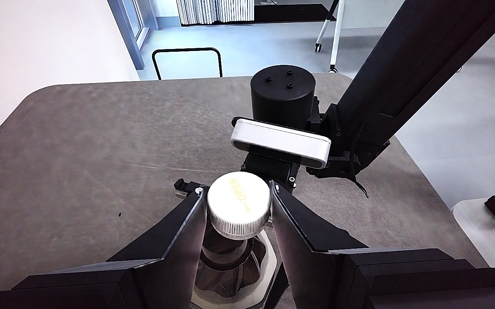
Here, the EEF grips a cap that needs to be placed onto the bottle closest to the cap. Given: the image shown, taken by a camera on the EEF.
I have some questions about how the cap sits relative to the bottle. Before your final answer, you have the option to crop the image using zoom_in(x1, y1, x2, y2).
zoom_in(170, 160, 290, 280)
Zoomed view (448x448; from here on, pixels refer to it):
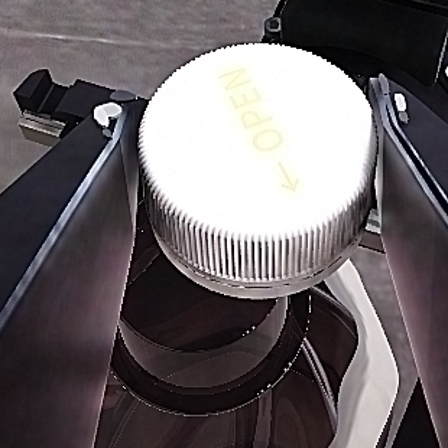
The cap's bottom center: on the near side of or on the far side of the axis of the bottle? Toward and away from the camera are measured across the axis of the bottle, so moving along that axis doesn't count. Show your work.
Bottom at (259, 195), bottle at (196, 259)
Gap along the axis ≈ 5.2 mm
Pushed straight on, it lands at (260, 213)
Its miss has a component of 38.5 px to the far side
Scale that way ≈ 6.74 px/mm
Offset = 38.5 / 6.74 = 5.7 mm
Answer: Far side
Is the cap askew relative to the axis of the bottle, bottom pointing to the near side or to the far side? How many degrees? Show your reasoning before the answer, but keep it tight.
Bottom at (259, 195)
10 mm back along its center line: (258, 152)
If it were straight, that would be at (258, 156)
The difference has a component of 3.6 px to the far side
At about 6.79 px/mm, that's 3.6 / 6.79 = 0.5 mm
Its top leans asin(0.5 / 10) = 3° that way, so its bottom points to the near side
Answer: Near side, 3°
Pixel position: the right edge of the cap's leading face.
(368, 184)
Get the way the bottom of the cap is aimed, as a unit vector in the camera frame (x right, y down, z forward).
[-0.01, 0.71, 0.70]
